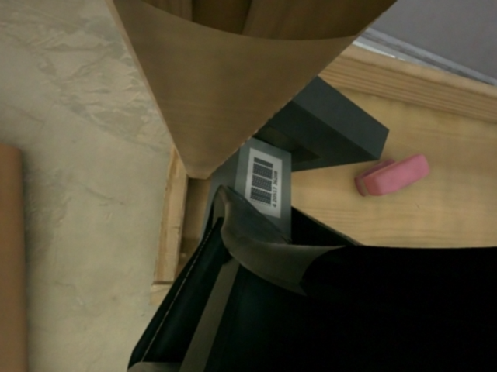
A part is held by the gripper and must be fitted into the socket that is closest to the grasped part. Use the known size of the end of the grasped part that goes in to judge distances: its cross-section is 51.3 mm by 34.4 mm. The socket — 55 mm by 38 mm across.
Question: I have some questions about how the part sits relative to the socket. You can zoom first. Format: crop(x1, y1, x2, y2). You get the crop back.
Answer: crop(180, 50, 380, 250)
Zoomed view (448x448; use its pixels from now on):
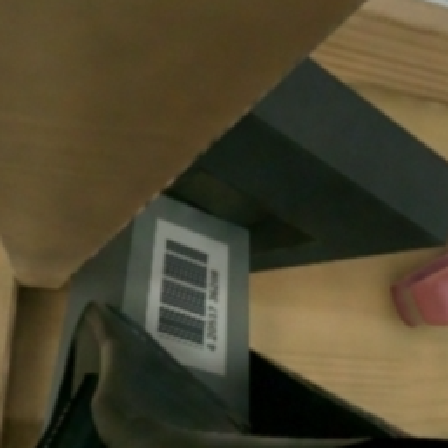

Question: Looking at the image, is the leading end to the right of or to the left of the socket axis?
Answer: Left

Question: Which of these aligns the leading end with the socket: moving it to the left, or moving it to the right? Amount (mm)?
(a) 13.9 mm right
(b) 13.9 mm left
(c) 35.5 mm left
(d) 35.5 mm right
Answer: a

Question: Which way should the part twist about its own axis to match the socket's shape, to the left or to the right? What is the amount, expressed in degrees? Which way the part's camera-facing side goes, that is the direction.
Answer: 1 deg left

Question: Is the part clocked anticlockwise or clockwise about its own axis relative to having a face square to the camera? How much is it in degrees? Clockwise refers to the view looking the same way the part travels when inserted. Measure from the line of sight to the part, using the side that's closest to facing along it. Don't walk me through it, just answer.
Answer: 24 deg clockwise

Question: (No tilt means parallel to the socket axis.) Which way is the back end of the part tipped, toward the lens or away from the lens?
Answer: Toward the lens
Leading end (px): (153, 253)
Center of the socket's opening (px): (215, 224)
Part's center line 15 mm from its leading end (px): (148, 295)
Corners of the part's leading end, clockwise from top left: (140, 182), (249, 230), (162, 304), (72, 273)
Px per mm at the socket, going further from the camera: 1.1
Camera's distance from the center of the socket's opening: 15.9 cm
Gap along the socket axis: 16.4 mm
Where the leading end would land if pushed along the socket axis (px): (174, 206)
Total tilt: 27 deg
